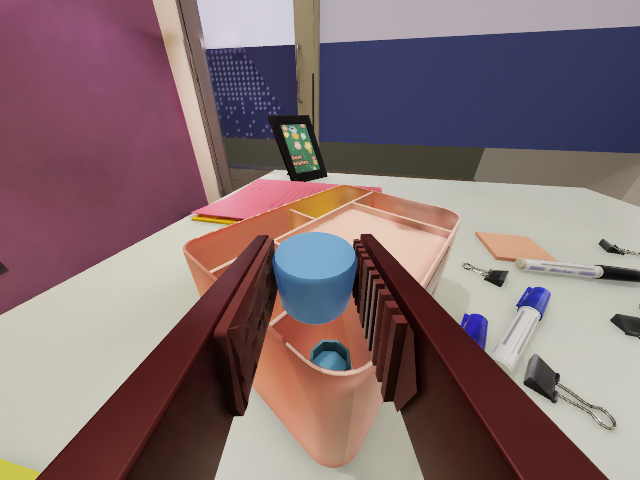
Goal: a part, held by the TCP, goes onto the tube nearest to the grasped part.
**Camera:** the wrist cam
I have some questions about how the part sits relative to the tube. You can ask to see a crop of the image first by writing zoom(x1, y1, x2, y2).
zoom(210, 210, 430, 430)
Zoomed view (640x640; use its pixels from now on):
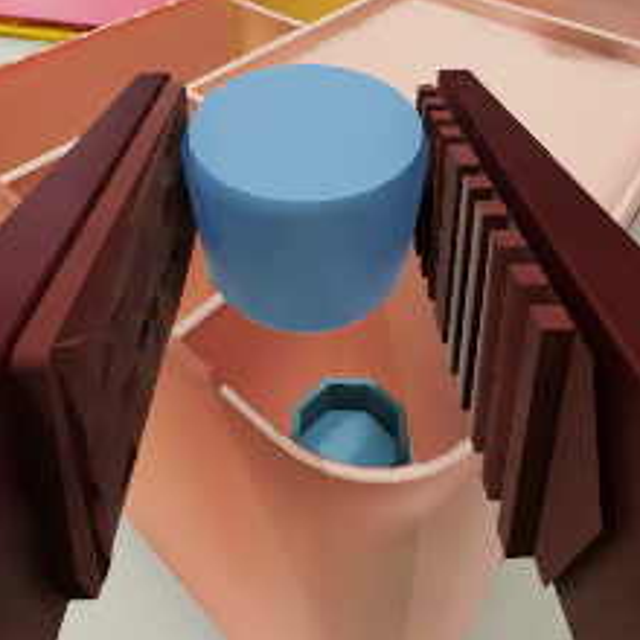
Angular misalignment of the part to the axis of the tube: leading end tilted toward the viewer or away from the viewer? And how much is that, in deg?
1 deg away
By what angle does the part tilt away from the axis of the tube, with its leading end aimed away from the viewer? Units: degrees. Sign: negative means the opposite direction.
1
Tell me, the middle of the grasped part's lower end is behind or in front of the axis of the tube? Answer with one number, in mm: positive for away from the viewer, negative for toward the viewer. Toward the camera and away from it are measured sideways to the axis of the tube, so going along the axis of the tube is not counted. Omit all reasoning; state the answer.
-0.7
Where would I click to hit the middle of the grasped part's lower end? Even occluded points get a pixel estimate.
(307, 253)
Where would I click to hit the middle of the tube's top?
(349, 430)
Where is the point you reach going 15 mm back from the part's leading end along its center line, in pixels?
(306, 163)
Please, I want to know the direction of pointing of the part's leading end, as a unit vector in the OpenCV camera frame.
[-0.01, 0.85, 0.53]
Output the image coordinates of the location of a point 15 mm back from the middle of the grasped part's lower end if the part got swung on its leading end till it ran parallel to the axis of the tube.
(307, 161)
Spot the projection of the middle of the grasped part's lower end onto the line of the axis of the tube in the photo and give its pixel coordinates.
(361, 251)
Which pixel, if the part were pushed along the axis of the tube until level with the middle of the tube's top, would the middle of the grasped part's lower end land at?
(306, 433)
